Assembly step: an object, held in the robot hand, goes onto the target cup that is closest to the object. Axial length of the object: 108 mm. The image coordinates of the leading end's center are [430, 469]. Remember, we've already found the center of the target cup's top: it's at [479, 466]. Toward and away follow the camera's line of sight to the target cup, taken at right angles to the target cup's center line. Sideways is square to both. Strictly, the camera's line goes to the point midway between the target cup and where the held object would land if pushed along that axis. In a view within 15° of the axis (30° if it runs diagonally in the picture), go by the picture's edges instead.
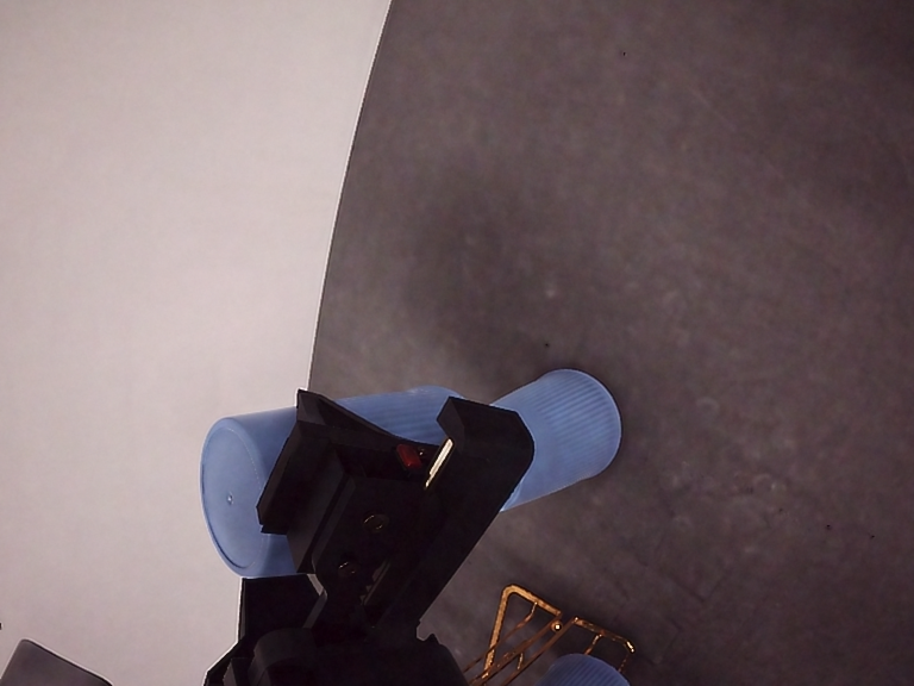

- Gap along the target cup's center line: 38.4 mm
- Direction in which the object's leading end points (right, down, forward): [0.60, 0.09, 0.79]
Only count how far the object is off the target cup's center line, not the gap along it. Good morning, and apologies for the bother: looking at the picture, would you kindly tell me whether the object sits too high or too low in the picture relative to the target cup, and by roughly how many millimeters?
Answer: Too high, by 8.2 mm
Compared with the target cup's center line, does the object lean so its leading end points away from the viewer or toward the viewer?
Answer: Away
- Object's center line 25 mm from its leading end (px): [394, 476]
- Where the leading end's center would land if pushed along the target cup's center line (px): [478, 451]
